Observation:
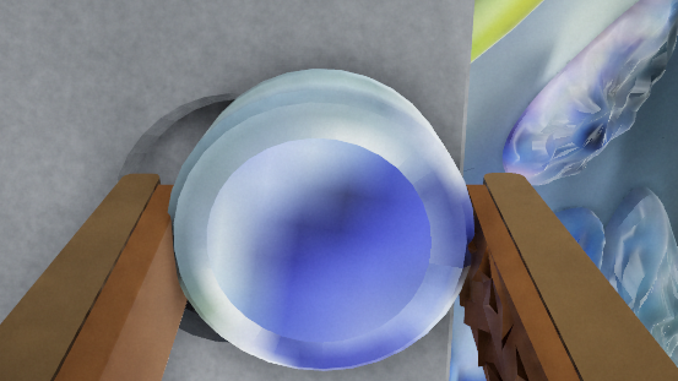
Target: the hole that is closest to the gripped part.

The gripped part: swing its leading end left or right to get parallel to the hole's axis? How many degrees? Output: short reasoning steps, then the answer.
Leading end at (319, 197)
10 mm back along its center line: (318, 231)
If it were straight, that would be at (318, 204)
The difference has a component of 0.4 px left
At about 9.58 px/mm, that's 0.4 / 9.58 = 0.0 mm
Its tail end leans asin(0.0 / 10) = 0° that way
Answer: 0 deg

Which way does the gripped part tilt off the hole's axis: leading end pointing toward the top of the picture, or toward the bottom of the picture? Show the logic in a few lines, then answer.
Leading end at (319, 197)
10 mm back along its center line: (318, 231)
If it were straight, that would be at (318, 204)
The difference has a component of 27.5 px toward the bottom of the picture
At about 9.53 px/mm, that's 27.5 / 9.53 = 2.9 mm
Its tail end leans asin(2.9 / 10) = 17° that way, so its leading end points toward the top of the picture
Answer: Up

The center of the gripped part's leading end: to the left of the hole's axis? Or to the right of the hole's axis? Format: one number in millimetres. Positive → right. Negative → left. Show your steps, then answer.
Leading end at (319, 197), hole at (233, 219)
Gap along the axis ≈ 5.2 mm
Pushed straight in, it lands at (320, 194)
Its miss has a component of 86.3 px right
Scale that way ≈ 7.65 px/mm
Offset = 86.3 / 7.65 = 11.3 mm
Answer: 11.3

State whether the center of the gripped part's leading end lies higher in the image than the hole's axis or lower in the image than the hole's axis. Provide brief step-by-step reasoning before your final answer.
Leading end at (319, 197), hole at (233, 219)
Gap along the axis ≈ 5.2 mm
Pushed straight in, it lands at (320, 194)
Its miss has a component of 25.2 px toward the top of the picture
Scale that way ≈ 7.65 px/mm
Offset = 25.2 / 7.65 = 3.3 mm
Answer: Higher
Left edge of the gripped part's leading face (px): (192, 196)
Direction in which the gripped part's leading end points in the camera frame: [0.07, -0.32, 0.94]
